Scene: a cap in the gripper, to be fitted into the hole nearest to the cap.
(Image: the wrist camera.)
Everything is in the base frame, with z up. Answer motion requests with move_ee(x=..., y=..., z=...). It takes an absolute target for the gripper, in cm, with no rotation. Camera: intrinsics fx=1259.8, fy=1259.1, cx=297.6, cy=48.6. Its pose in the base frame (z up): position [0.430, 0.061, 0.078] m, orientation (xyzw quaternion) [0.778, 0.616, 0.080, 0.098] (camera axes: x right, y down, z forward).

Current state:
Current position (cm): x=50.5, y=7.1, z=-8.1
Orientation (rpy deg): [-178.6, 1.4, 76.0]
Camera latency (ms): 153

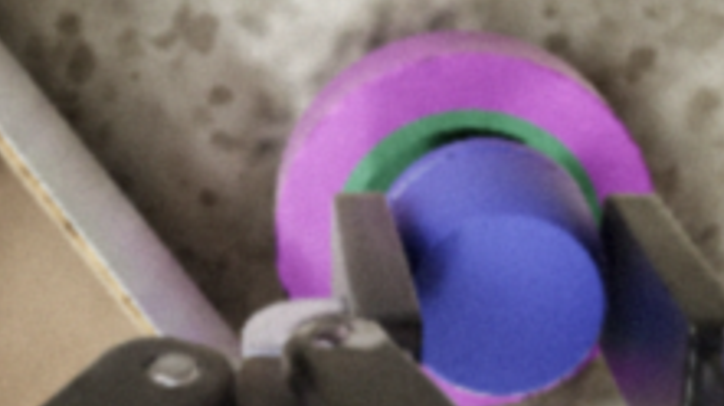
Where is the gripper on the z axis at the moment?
-8.1
